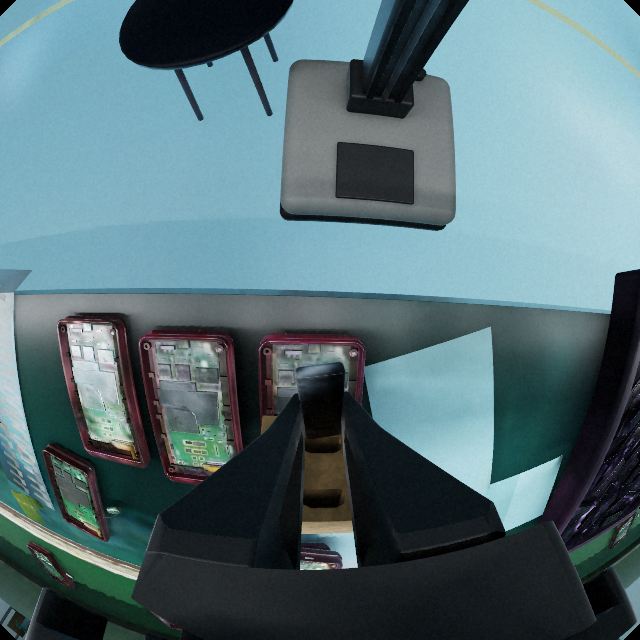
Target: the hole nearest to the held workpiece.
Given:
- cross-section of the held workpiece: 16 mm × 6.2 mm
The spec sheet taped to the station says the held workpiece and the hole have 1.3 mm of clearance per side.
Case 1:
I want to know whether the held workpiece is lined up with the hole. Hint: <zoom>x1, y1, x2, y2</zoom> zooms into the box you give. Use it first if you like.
<zoom>240, 330, 380, 470</zoom>
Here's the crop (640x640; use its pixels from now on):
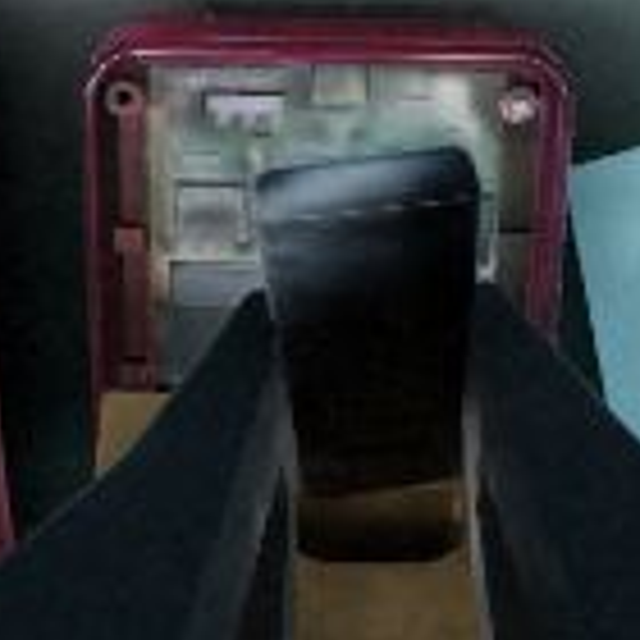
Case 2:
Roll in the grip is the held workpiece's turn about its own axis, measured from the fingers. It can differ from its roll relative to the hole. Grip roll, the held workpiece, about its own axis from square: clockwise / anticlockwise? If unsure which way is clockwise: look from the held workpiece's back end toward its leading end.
Anticlockwise
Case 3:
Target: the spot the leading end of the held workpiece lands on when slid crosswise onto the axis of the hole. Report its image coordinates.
[379, 468]
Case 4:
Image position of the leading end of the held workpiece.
[381, 472]
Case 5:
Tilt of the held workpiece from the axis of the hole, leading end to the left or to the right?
Right
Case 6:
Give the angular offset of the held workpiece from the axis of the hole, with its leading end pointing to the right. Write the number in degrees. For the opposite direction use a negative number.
4
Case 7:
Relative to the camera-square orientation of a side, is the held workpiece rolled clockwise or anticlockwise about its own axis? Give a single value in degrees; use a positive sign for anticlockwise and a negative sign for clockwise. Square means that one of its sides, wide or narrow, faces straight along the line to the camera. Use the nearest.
6
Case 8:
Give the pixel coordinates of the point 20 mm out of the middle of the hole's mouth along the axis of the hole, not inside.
[383, 435]
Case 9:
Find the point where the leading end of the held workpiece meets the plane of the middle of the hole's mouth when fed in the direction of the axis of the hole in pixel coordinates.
[375, 529]
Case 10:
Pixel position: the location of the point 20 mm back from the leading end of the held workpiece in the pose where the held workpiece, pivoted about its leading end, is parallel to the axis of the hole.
[392, 364]
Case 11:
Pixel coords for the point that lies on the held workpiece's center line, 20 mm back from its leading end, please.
[375, 368]
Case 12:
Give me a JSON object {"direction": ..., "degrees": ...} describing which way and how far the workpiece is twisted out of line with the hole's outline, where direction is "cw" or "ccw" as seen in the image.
{"direction": "ccw", "degrees": 7}
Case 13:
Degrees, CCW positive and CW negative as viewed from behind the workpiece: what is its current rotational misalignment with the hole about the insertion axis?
7°
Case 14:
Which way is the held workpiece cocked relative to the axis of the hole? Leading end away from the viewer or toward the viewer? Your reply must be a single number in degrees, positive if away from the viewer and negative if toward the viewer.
1
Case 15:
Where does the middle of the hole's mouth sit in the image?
[373, 525]
